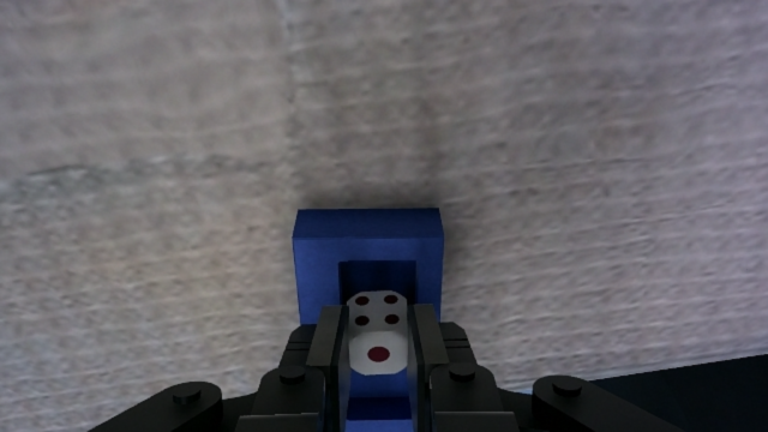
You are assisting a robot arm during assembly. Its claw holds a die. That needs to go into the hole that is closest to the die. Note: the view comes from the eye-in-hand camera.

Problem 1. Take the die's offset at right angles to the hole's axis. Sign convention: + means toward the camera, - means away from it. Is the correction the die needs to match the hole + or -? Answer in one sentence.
The correction is +.

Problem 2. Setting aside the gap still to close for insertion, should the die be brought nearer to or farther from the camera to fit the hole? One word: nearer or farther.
nearer

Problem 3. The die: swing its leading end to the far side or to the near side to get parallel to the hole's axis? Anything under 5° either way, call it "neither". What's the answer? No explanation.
neither

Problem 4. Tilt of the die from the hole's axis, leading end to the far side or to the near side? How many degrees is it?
Near side, 3°

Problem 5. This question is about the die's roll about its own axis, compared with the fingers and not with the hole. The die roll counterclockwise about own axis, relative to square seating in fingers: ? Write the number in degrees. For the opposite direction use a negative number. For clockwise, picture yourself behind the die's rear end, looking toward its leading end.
2
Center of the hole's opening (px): [378, 293]
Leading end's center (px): [377, 311]
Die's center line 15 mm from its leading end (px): [378, 351]
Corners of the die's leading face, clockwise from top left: [347, 291], [405, 288], [406, 331], [351, 333]
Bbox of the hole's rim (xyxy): [337, 259, 418, 324]
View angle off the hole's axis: 37°
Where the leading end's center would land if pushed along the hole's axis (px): [377, 309]
